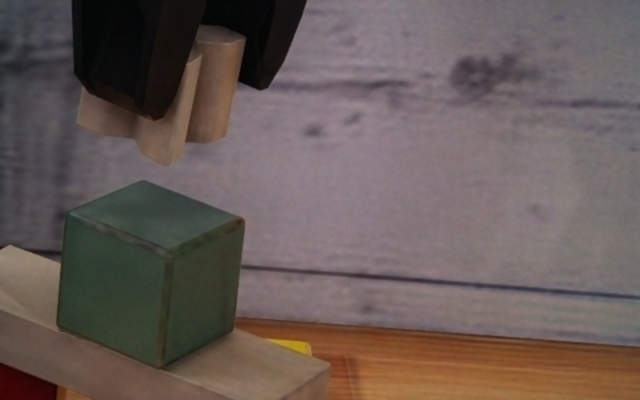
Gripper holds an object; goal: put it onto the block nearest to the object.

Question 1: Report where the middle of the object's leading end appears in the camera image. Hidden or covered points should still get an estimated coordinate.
[152, 130]
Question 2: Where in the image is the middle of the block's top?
[156, 213]
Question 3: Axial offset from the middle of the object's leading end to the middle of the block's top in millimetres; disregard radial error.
18.7 mm
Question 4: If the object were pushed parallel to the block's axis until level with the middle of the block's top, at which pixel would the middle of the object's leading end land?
[144, 208]
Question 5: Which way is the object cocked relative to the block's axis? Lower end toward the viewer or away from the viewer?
away
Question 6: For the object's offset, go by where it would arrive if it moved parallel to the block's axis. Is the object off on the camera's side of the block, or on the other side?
the other side
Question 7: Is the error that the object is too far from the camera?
Yes
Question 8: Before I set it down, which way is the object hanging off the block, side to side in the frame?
Left
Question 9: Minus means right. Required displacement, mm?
-2.8 mm
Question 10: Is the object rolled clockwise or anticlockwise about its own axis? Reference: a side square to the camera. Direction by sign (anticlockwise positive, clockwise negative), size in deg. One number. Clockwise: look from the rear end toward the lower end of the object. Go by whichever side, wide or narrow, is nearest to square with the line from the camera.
-30
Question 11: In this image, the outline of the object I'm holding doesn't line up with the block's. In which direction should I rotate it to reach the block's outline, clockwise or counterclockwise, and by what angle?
Clockwise, 3°.
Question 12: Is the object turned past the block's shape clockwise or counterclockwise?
counterclockwise
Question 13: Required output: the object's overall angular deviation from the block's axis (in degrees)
6°
